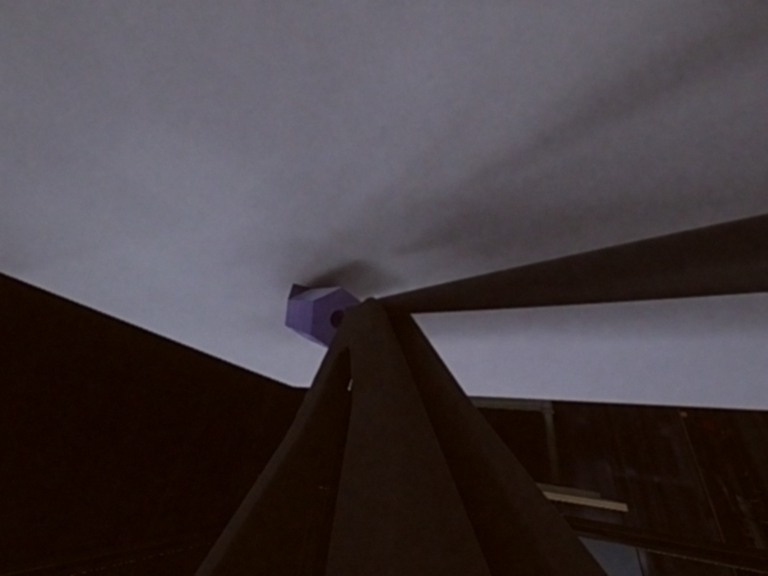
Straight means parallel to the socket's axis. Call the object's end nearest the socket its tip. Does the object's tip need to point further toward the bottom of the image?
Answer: No
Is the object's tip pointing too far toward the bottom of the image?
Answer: Yes
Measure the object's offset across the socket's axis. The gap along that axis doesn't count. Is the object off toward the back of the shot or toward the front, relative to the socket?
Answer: Toward the front
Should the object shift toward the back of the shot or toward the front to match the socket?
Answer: Toward the back
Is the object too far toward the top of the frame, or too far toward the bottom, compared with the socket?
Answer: Too far toward the top
